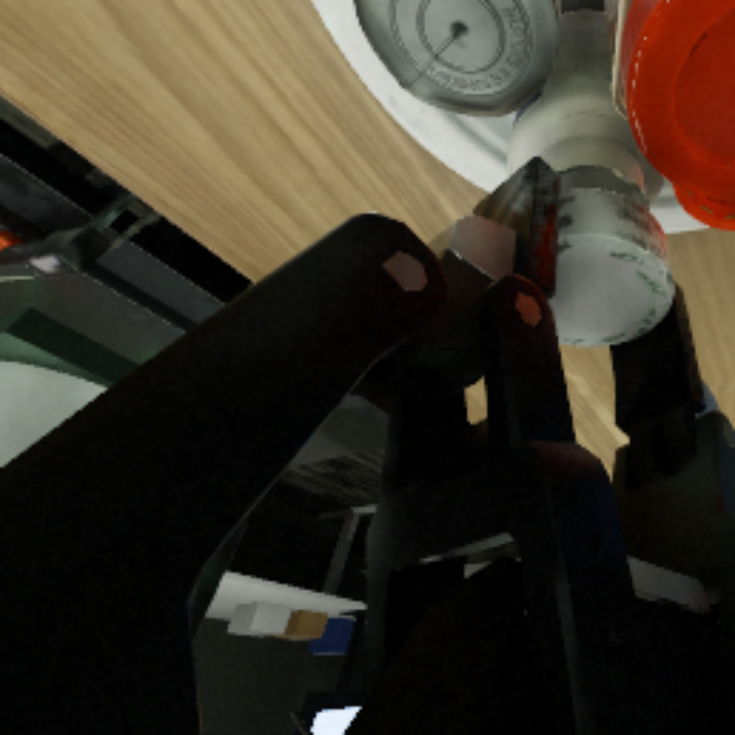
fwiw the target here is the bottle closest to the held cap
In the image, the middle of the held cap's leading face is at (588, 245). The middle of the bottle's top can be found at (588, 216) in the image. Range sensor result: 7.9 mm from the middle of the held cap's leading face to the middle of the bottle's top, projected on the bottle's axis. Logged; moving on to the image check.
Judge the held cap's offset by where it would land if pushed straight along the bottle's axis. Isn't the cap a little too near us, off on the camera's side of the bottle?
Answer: No
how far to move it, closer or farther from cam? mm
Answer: closer, 2.8 mm
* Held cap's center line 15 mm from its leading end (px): (587, 292)
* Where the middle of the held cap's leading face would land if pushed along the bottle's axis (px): (588, 224)
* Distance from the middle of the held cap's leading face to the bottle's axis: 2.8 mm
